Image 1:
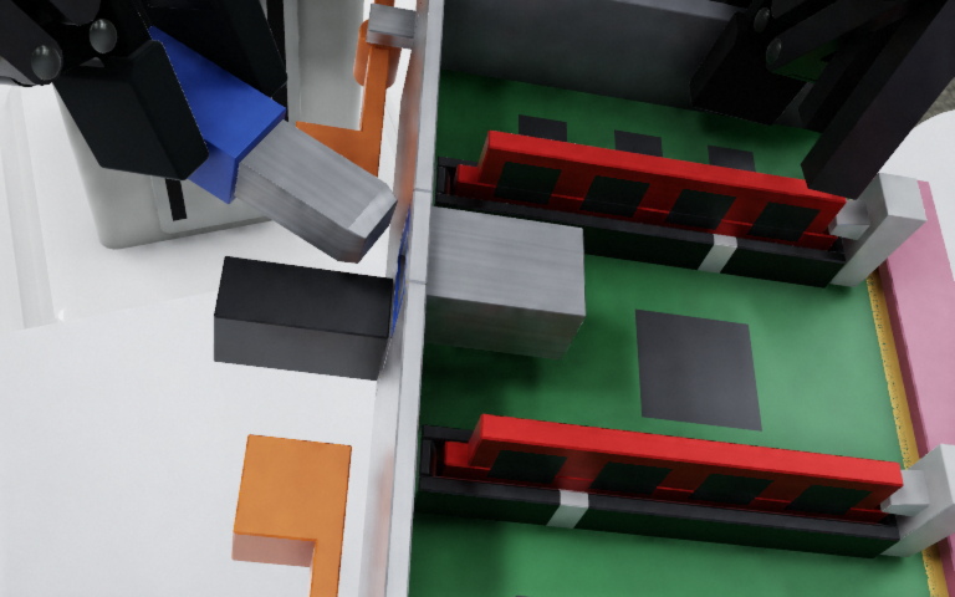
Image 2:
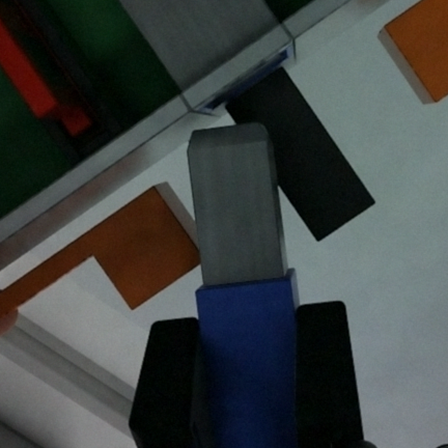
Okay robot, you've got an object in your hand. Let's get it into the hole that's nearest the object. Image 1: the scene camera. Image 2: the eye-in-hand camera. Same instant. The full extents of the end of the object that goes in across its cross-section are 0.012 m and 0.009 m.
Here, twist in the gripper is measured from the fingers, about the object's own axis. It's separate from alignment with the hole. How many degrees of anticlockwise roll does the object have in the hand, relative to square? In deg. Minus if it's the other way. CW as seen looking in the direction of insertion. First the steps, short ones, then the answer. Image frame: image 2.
Across its leading end, its midline runs from [193, 131] to [264, 122]
Square in the fingers, that would run from [193, 131] to [264, 122]
So it's rolled about 0°
Answer: 0
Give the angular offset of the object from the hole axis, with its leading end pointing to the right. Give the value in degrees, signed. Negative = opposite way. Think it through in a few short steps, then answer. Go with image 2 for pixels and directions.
Leading end at [228, 127]
30 mm back along its center line: [253, 324]
If it were straight, that would be at [339, 289]
The difference has a component of 89.8 px to the left
At about 6.58 px/mm, that's 89.8 / 6.58 = 13.6 mm
Its back end leans asin(13.6 / 30) = 27° that way, so its leading end points to the right
Answer: 27
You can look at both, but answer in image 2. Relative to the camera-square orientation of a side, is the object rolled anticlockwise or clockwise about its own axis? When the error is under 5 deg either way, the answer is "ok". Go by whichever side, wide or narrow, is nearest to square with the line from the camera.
anticlockwise
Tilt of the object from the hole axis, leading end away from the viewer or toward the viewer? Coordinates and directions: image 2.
away
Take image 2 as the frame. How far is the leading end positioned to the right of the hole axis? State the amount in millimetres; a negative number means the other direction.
-6.4
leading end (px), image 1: [378, 232]
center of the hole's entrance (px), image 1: [401, 271]
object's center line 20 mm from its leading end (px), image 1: [273, 166]
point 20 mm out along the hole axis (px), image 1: [272, 252]
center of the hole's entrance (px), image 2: [248, 80]
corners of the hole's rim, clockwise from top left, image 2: [207, 103], [282, 52], [284, 59], [216, 106]
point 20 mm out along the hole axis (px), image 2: [321, 189]
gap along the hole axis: 4.2 mm
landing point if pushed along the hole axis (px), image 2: [213, 104]
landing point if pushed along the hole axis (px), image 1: [404, 236]
